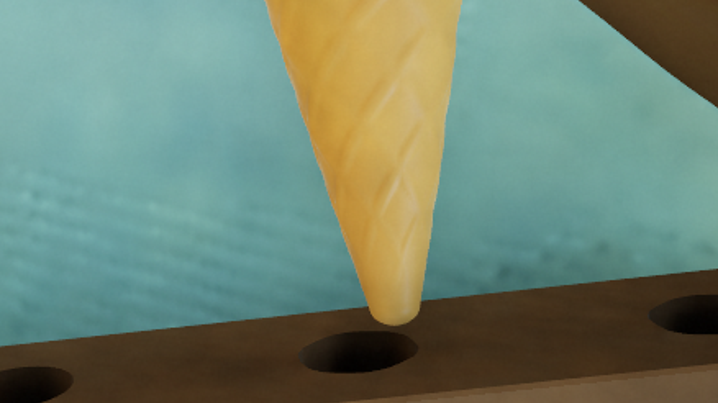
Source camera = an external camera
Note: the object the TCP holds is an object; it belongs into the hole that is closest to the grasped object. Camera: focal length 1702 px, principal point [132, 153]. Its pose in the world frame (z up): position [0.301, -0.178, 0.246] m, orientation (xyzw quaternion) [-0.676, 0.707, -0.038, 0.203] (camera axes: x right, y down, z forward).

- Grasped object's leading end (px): [396, 325]
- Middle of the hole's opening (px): [357, 351]
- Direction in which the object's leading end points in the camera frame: [0.09, 0.99, -0.04]
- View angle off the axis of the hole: 70°
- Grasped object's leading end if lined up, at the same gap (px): [354, 323]
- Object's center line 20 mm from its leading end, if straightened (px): [379, 159]
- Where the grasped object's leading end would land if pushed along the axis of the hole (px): [399, 353]

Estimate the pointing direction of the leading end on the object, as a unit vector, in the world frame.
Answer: [-0.95, -0.02, -0.31]

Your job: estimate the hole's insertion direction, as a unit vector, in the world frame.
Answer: [-0.84, 0.00, -0.55]

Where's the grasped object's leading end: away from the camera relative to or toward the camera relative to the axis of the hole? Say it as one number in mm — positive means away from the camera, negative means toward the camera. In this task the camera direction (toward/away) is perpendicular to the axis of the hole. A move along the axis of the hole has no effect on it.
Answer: -2

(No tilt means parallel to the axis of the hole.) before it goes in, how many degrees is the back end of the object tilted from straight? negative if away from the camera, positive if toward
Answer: -15°

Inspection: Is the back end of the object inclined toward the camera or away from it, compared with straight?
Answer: The back end is inclined 15° away from the camera.
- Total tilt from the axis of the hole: 15°
